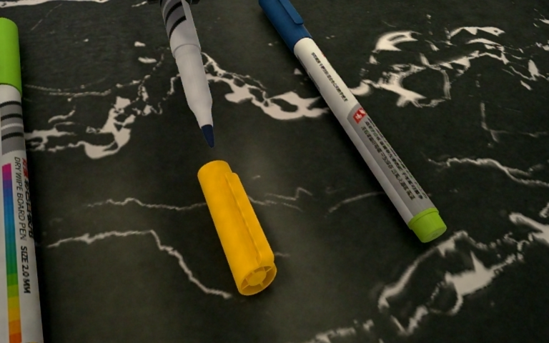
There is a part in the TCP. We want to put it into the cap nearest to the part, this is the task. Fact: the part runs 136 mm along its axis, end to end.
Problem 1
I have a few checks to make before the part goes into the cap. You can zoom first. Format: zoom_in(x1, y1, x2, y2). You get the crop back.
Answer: zoom_in(140, 70, 310, 240)
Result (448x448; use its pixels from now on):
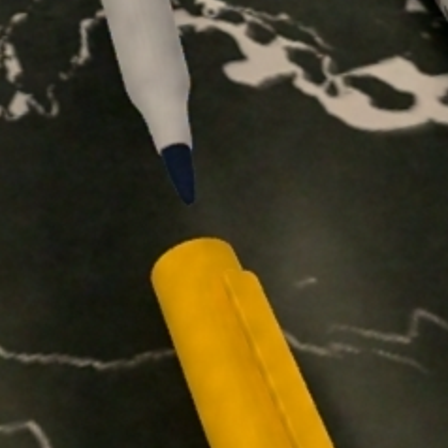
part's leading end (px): x=190, y=204
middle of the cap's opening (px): x=193, y=266
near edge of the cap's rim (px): x=184, y=245
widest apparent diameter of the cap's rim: 75 px
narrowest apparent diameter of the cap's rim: 44 px
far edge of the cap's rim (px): x=201, y=286
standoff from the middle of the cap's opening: 2.3 mm
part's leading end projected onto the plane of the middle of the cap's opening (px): x=196, y=218
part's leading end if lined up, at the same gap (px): x=187, y=252

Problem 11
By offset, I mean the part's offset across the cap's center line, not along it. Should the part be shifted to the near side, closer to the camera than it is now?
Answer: No

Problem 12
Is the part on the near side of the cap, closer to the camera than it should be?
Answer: Yes

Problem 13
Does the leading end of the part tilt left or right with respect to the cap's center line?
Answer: left

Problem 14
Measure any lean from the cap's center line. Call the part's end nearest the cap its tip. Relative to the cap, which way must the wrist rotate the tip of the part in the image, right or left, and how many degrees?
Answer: Right, 7.2 degrees

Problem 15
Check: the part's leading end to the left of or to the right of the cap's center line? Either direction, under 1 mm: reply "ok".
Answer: right

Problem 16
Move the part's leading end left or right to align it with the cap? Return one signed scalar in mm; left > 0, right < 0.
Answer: +2.6

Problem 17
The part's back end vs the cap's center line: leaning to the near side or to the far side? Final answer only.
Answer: near side

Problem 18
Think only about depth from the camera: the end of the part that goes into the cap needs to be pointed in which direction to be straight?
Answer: Toward the camera
